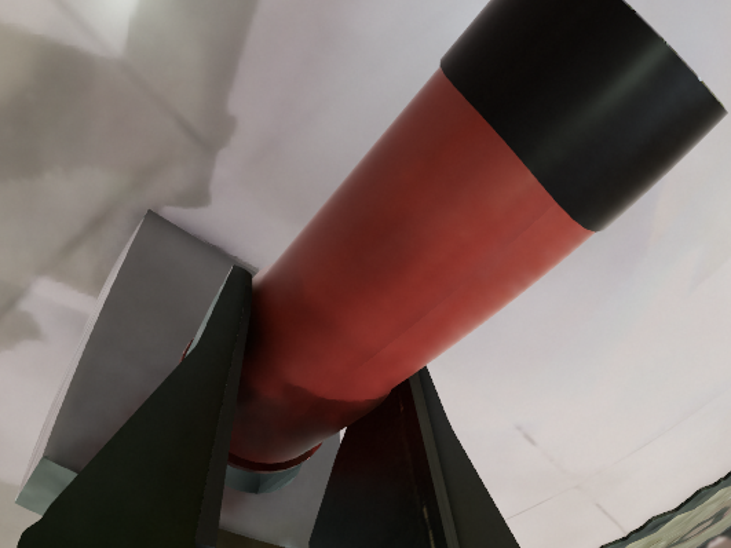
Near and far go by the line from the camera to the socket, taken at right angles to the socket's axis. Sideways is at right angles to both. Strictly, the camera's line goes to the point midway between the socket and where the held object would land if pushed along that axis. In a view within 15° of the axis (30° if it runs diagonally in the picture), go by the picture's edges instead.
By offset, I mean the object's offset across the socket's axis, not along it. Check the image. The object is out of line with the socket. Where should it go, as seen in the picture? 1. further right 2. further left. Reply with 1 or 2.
1
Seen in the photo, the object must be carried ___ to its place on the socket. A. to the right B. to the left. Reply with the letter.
A
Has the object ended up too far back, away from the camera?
No
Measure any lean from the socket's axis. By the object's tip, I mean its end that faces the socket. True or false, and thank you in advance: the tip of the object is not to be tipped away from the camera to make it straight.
True
